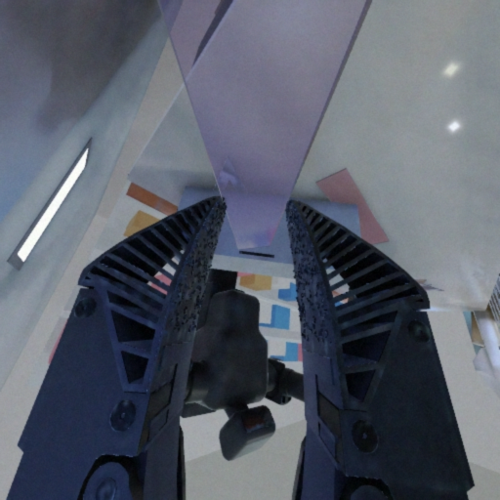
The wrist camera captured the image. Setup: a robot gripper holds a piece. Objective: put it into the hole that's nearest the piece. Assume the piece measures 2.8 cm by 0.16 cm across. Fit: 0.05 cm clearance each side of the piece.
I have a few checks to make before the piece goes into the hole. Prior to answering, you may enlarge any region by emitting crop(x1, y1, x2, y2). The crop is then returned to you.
crop(190, 160, 330, 300)
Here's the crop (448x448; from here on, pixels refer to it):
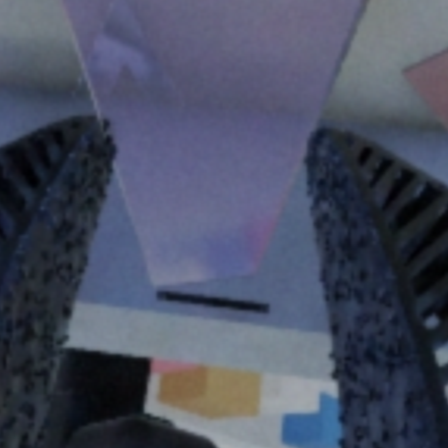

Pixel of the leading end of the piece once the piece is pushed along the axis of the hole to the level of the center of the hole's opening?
(202, 296)

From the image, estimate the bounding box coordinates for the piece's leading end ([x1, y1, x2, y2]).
[154, 271, 253, 289]

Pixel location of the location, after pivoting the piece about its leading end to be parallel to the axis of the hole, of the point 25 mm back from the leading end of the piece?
(206, 238)

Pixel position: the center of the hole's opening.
(212, 301)

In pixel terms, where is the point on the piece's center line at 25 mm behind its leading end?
(205, 257)

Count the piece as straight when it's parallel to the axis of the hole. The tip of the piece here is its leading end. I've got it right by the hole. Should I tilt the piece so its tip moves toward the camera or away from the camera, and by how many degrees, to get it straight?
Tip toward the camera, 11°

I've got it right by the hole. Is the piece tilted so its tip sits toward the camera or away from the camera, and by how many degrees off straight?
Tip away from the camera, 11°

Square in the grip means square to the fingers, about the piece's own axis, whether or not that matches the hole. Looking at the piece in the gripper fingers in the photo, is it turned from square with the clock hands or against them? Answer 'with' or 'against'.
against

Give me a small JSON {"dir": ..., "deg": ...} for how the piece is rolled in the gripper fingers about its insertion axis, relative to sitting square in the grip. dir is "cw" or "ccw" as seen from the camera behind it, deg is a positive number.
{"dir": "ccw", "deg": 11}

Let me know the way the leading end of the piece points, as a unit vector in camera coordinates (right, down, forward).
[0.01, 0.21, 0.98]

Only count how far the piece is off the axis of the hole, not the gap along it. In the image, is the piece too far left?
Yes

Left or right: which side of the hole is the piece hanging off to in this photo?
left

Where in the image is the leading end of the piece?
(203, 280)

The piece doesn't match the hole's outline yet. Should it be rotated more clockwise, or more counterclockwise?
It should be rotated more clockwise.

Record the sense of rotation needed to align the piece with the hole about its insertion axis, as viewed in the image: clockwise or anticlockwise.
clockwise
